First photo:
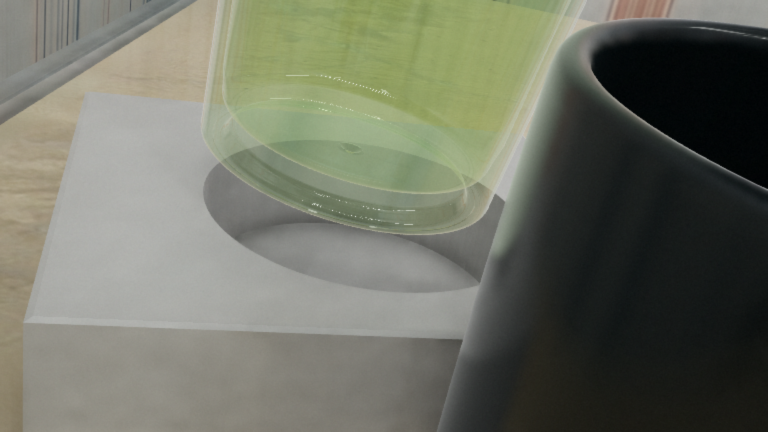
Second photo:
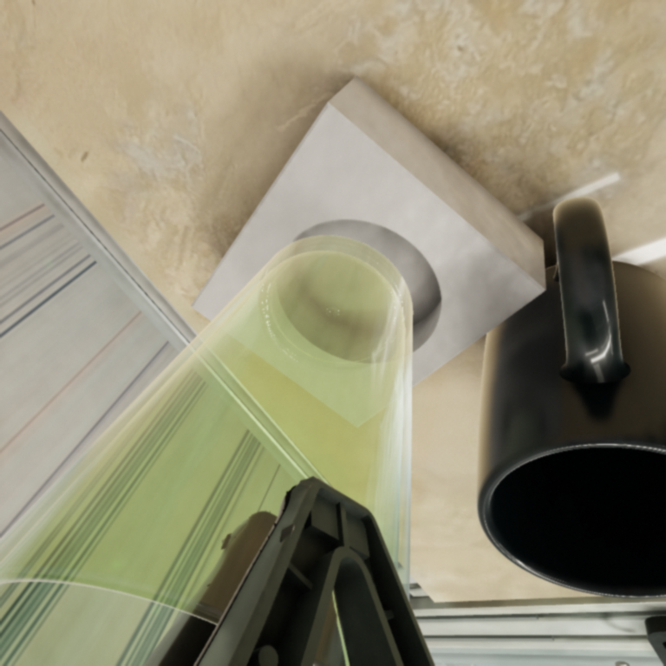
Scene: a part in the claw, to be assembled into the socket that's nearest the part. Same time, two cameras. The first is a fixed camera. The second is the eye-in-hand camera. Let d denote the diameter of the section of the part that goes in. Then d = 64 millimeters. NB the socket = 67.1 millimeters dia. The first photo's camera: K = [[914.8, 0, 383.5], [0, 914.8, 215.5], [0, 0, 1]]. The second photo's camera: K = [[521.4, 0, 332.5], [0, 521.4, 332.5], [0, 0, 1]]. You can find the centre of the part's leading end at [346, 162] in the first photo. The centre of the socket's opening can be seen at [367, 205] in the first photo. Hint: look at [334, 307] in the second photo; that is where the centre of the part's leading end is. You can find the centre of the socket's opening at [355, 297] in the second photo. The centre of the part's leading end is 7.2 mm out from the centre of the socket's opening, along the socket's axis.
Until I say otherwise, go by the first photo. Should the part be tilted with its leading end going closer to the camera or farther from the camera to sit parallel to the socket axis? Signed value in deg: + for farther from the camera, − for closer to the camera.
1.0
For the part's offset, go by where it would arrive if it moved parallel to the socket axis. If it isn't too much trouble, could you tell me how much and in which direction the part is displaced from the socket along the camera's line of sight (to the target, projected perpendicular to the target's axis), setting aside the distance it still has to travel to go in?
4 mm away from the camera
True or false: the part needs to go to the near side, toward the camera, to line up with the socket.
True
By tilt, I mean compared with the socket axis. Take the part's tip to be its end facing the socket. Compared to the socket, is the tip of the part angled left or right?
Left.
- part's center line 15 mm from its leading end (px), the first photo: [366, 95]
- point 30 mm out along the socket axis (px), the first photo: [393, 67]
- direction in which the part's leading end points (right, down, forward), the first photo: [-0.28, 0.87, 0.41]
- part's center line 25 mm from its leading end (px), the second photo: [319, 342]
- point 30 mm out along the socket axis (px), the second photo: [334, 343]
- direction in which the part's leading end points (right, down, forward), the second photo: [0.21, -0.54, 0.82]
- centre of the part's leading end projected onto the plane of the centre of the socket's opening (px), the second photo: [339, 297]
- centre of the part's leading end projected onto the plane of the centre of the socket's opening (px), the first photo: [341, 193]
